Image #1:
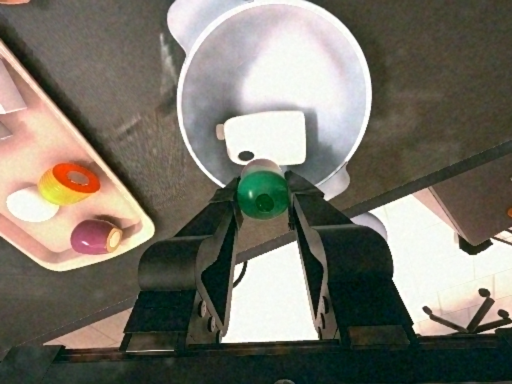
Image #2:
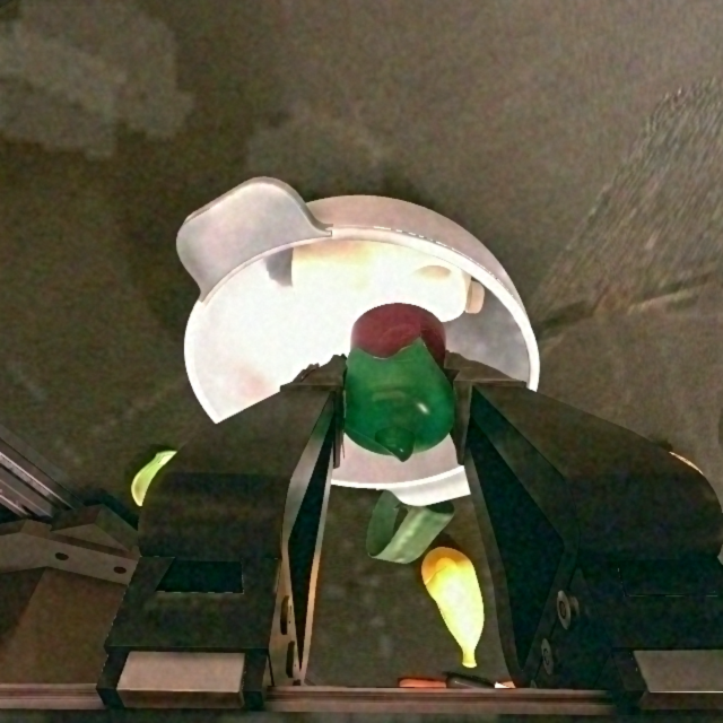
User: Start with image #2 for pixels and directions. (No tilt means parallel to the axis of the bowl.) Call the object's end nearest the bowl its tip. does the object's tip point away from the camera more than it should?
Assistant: no
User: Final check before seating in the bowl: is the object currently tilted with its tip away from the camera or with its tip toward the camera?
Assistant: It is tilted with its tip 5.0° toward the camera.
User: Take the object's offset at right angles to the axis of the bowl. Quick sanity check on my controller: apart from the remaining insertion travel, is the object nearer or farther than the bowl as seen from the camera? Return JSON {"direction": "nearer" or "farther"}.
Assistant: {"direction": "nearer"}
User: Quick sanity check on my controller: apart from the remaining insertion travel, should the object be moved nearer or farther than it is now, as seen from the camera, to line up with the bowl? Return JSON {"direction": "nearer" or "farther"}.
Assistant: {"direction": "farther"}
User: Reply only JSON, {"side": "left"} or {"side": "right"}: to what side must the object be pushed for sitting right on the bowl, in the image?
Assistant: {"side": "left"}
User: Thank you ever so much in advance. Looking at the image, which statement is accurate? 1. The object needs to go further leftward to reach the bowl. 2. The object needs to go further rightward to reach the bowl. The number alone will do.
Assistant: 1
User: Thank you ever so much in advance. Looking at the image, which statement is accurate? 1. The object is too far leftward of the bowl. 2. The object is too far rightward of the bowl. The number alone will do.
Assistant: 2
